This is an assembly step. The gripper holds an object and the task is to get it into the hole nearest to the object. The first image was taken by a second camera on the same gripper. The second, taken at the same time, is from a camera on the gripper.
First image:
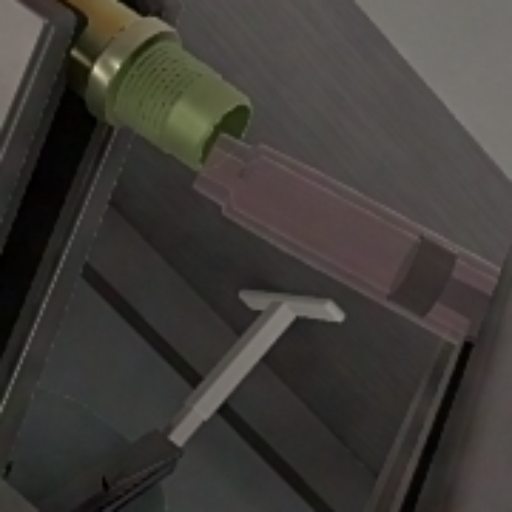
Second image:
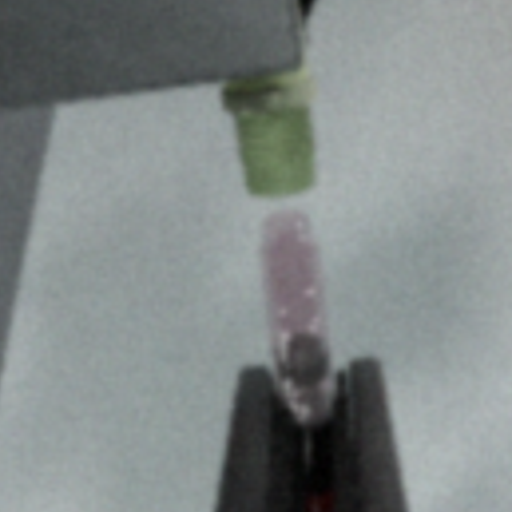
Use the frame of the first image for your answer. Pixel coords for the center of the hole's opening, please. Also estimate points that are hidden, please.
(225, 136)
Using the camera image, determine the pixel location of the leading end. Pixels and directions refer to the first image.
(206, 159)
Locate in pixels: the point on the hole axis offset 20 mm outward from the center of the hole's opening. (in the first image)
(399, 258)
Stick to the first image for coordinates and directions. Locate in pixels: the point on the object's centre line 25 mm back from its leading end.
(458, 296)
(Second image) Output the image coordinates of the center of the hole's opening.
(282, 188)
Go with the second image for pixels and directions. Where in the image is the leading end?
(286, 224)
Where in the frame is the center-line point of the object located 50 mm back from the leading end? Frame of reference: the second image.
(320, 502)
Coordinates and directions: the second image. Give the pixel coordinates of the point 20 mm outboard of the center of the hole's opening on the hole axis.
(303, 342)
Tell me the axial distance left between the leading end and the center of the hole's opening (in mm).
2 mm
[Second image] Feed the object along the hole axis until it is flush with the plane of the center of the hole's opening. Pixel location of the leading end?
(283, 203)
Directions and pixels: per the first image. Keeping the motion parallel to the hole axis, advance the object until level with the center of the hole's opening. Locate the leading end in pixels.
(185, 144)
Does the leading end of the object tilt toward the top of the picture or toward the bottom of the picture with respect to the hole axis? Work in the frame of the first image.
Down
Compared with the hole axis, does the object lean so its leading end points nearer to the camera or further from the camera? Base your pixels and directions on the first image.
Nearer
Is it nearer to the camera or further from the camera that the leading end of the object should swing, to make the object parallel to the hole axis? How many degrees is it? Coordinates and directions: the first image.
Further, 20°
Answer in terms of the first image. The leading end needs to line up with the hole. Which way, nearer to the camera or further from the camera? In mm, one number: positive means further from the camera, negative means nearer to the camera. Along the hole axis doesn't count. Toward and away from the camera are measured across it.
7
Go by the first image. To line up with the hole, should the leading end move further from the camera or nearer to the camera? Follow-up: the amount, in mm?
Further, 7 mm
